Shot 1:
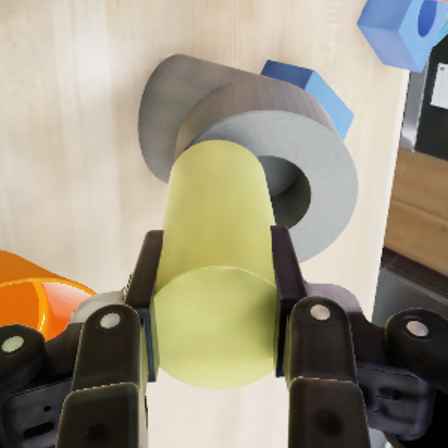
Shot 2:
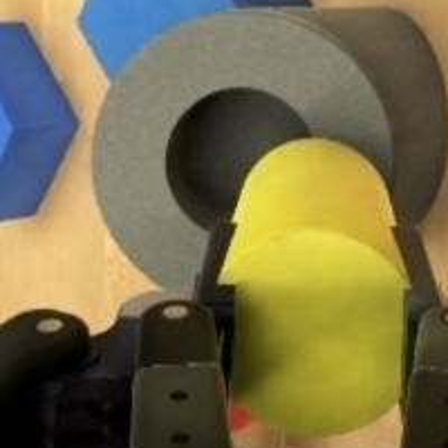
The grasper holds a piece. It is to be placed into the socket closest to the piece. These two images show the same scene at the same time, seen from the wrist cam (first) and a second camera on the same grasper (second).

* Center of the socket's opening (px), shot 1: [263, 197]
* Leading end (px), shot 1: [217, 183]
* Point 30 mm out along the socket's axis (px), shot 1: [271, 245]
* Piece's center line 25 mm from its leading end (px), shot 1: [217, 219]
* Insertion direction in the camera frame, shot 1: [-0.02, -0.38, 0.92]
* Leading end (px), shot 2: [314, 212]
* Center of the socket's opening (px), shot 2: [241, 164]
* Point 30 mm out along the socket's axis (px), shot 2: [231, 188]
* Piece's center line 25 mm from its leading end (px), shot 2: [314, 244]
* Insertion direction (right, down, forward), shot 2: [0.07, -0.10, 0.99]
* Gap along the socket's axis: 5.5 mm
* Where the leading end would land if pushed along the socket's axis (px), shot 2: [314, 207]
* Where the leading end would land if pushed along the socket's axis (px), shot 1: [217, 176]
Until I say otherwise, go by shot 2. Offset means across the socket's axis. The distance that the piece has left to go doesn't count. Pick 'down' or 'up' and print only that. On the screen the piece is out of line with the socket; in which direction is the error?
down
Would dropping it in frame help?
No
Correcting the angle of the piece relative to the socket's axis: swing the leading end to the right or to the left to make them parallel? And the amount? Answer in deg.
0°
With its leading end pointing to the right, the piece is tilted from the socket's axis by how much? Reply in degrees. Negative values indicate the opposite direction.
0
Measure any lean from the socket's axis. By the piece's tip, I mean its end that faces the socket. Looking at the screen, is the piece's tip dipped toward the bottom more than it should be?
No
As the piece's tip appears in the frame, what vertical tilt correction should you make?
Tip tilted down
